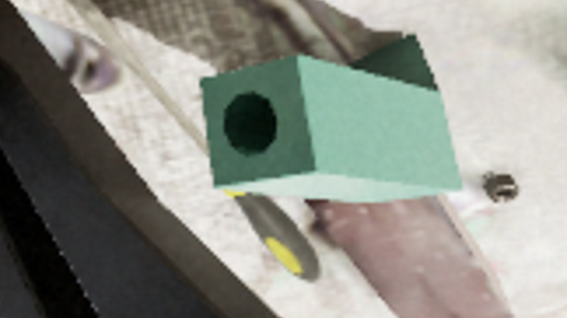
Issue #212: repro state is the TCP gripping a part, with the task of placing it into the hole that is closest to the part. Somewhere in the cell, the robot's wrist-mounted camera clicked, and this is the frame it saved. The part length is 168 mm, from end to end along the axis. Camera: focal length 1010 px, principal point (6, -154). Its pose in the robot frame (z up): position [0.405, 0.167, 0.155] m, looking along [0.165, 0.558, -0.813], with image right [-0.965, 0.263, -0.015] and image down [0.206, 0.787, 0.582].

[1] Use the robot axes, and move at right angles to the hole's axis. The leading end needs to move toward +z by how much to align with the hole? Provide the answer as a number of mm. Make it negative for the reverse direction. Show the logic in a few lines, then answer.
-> Move toward the bottom of the picture ≈ 3.4 mm, along [0.33, 0.59, 0.73]
Move further from the camera ≈ -0.2 mm, along [0.79, 0.25, -0.56]
z: 3.4 × 0.73 + -0.2 × -0.56 = 2.6 mm
Answer: 2.6
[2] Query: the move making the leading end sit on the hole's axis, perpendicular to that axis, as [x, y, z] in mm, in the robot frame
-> [1.0, 1.9, 2.6]
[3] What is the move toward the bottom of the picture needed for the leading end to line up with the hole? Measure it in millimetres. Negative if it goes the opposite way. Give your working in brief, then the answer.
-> Leading end at (120, 77), hole at (249, 123)
Gap along the axis ≈ 34.8 mm
Pushed straight in, it lands at (251, 103)
Its miss has a component of 20.4 px toward the top of the picture
Scale that way ≈ 6.07 px/mm
Offset = 20.4 / 6.07 = 3.4 mm
Answer: 3.4
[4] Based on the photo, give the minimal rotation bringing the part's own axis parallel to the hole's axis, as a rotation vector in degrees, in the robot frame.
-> [-5, -4, -2]
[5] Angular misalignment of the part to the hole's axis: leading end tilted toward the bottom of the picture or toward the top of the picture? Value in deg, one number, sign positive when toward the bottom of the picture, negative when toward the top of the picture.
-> 4
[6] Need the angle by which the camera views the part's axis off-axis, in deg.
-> 46°
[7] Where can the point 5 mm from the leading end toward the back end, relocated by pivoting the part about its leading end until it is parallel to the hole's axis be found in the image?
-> (98, 73)
